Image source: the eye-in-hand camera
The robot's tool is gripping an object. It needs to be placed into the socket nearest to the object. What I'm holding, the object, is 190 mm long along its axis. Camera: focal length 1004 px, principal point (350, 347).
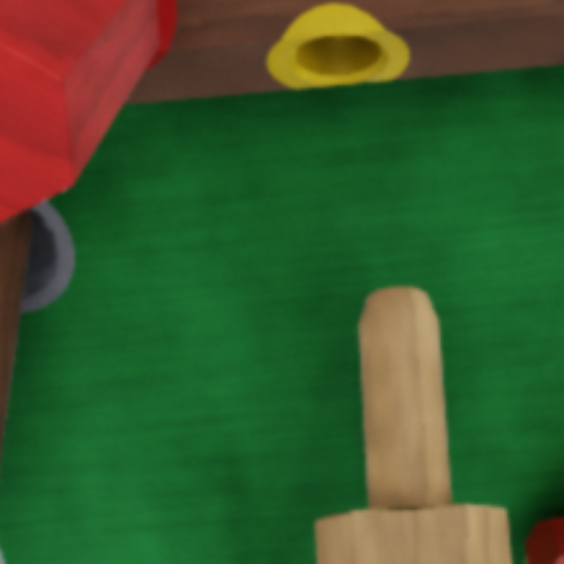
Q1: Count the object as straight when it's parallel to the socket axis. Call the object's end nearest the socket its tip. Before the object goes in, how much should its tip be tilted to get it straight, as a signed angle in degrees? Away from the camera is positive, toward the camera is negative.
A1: -3.7°

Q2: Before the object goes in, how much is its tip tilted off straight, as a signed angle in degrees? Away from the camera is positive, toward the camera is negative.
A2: +3.7°

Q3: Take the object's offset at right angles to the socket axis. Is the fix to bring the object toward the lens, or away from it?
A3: Toward the lens, 8.1 mm.

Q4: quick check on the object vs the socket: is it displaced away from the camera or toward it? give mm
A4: away from the camera, 8.1 mm

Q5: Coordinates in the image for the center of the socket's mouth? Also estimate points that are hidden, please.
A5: (338, 60)

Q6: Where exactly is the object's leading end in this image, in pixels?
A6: (396, 295)

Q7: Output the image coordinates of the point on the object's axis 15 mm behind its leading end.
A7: (406, 441)

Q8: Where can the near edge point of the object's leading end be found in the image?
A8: (396, 283)

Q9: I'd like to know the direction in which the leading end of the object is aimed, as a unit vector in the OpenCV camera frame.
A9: [-0.05, -0.96, 0.27]

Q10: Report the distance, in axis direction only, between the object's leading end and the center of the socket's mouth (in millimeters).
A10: 21.9

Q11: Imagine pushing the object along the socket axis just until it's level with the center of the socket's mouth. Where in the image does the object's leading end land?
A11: (384, 94)
